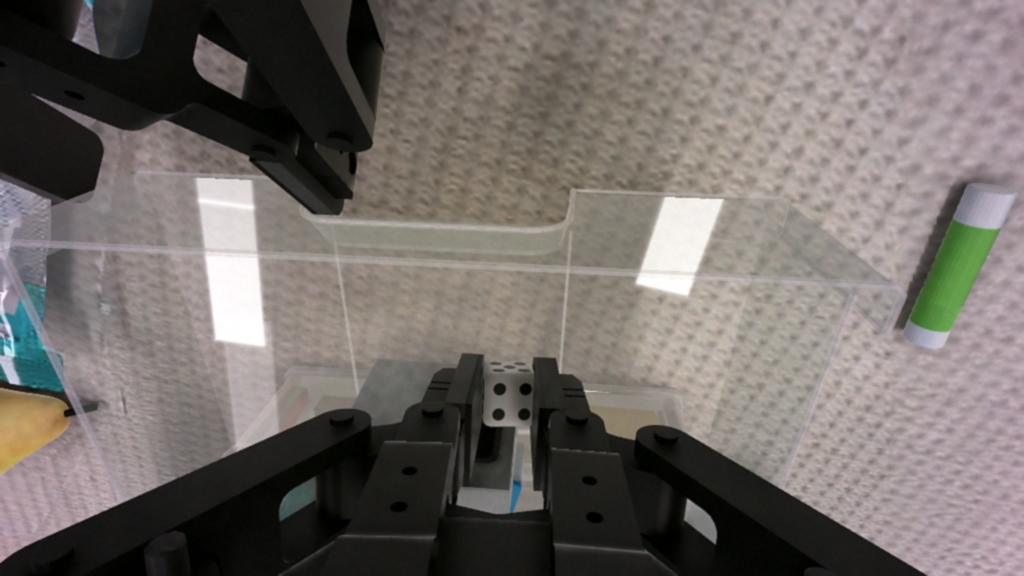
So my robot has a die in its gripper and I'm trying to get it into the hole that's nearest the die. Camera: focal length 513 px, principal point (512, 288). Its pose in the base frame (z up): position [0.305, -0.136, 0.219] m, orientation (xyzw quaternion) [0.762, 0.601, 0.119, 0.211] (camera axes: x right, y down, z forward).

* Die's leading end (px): (506, 418)
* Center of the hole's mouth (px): (462, 430)
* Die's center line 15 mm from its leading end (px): (509, 369)
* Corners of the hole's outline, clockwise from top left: (435, 405), (498, 410), (491, 458), (421, 453)
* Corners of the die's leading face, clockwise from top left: (479, 409), (527, 409), (537, 428), (483, 428)
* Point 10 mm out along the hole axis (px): (461, 405)
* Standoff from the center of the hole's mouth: 6 mm
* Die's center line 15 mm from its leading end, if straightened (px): (508, 378)
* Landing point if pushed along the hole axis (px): (506, 432)

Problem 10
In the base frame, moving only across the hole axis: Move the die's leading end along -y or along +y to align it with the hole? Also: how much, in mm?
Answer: -y, 13 mm

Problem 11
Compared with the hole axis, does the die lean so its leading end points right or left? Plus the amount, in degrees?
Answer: Left, 2°

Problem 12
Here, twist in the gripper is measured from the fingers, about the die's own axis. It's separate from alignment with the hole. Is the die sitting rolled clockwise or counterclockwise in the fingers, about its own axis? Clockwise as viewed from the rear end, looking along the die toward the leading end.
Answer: Counterclockwise

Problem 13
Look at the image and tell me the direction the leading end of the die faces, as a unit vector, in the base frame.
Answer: [0.90, -0.26, 0.36]

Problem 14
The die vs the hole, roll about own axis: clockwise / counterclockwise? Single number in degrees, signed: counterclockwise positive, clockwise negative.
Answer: 12

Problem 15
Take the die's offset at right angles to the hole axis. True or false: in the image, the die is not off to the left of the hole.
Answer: True

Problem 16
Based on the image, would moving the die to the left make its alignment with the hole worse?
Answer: No

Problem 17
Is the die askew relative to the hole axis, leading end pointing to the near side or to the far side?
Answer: Near side

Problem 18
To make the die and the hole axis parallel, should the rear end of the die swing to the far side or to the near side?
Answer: Near side

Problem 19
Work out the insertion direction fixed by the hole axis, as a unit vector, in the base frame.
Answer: [0.96, -0.28, 0.00]

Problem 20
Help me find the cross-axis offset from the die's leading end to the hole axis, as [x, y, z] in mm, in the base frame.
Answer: [-3.8, -13.0, 0.5]
